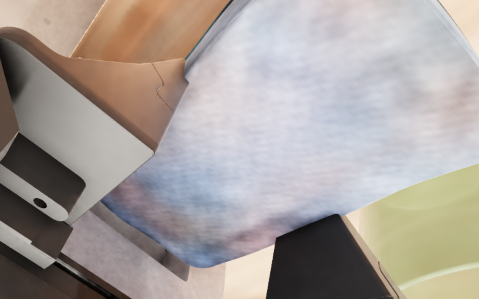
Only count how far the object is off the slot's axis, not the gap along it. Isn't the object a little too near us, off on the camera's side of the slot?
No
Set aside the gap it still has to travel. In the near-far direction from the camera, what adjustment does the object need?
Move it nearer the camera.
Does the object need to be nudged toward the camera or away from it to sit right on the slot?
Toward it
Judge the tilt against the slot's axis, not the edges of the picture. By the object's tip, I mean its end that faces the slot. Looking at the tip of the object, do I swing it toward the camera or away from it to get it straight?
Toward
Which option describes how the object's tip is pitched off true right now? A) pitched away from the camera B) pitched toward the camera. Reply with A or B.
A
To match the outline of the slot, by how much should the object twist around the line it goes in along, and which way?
Anticlockwise, 2°.
